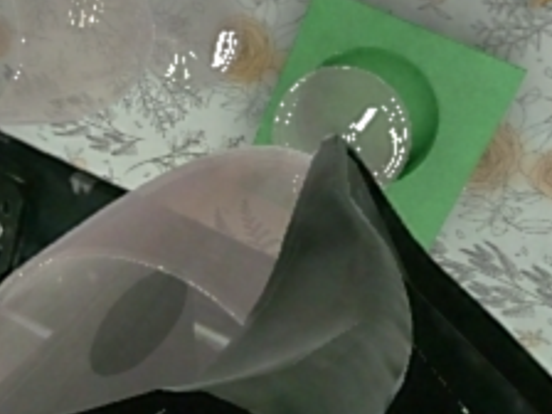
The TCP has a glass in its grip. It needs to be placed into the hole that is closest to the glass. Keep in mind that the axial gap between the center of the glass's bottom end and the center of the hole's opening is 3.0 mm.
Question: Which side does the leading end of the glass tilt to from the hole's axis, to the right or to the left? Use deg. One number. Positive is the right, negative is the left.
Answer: 0.4
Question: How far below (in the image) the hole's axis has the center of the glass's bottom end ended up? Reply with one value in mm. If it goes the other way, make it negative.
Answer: 8.4
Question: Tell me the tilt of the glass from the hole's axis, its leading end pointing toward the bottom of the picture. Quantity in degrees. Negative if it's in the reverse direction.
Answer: -0.9
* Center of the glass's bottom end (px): (339, 135)
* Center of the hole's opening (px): (364, 118)
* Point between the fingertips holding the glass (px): (223, 190)
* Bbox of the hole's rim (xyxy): [295, 47, 438, 187]
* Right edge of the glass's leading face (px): (411, 138)
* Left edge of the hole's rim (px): (295, 116)
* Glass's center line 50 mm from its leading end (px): (322, 157)
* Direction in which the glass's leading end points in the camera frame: [0.28, -0.22, 0.94]
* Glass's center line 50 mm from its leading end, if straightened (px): (323, 156)
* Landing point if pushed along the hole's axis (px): (340, 134)
